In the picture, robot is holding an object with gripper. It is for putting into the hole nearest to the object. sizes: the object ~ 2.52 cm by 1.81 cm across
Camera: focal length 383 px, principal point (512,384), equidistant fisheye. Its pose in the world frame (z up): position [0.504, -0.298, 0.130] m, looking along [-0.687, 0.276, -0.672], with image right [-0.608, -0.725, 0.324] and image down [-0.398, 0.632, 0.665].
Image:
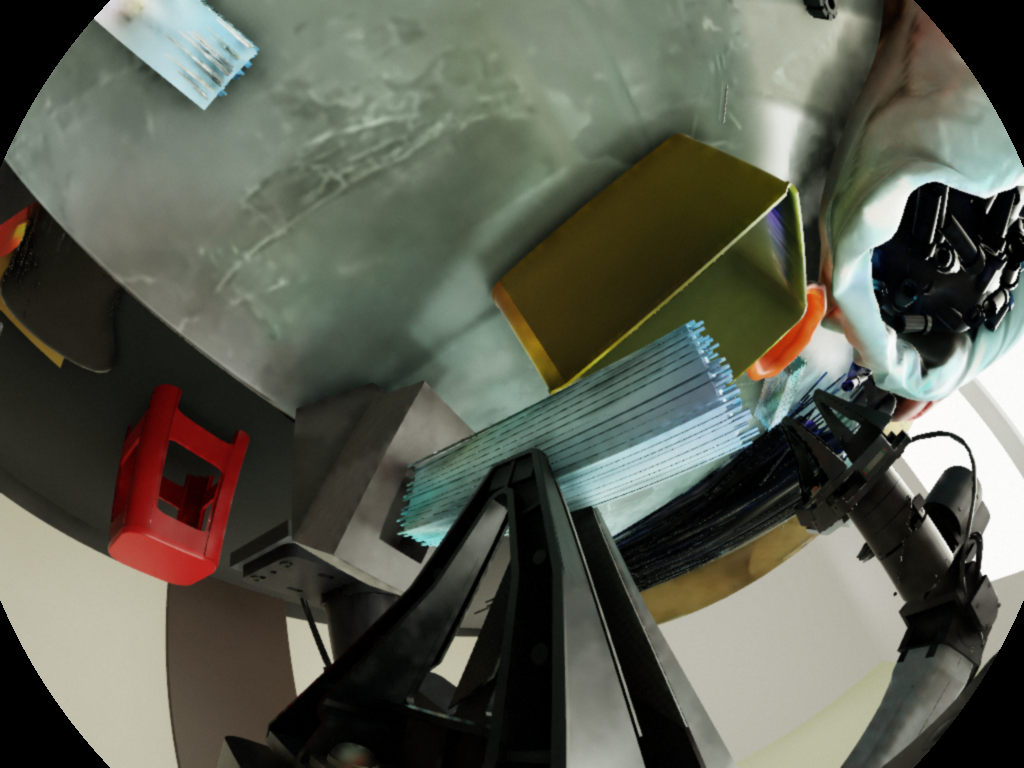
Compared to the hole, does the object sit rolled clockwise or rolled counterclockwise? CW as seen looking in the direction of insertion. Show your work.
Across its leading end, its midline runs from (414,544) to (428,476)
Matched to the hole, that would run from (411,542) to (430,478)
So it's rolled about 5° counterclockwise
=> Counterclockwise
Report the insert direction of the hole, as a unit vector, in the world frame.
[0.00, 0.86, -0.50]
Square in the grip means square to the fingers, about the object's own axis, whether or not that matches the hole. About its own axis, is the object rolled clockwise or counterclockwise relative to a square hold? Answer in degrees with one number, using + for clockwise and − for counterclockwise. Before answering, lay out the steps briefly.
Across its leading end, its midline runs from (414,544) to (428,476)
Square in the fingers, that would run from (411,542) to (430,478)
So it's rolled about 5° counterclockwise
=> -5
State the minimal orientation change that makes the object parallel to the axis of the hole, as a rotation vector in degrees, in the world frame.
[-14, -2, -3]
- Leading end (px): (421,509)
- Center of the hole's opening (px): (415,514)
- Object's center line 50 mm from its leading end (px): (544,460)
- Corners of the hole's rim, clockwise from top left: (410,463), (449,495), (421,564), (375,536)
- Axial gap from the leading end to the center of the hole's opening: 4.1 mm
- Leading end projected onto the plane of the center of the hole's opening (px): (413,508)
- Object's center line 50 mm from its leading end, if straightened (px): (553,508)
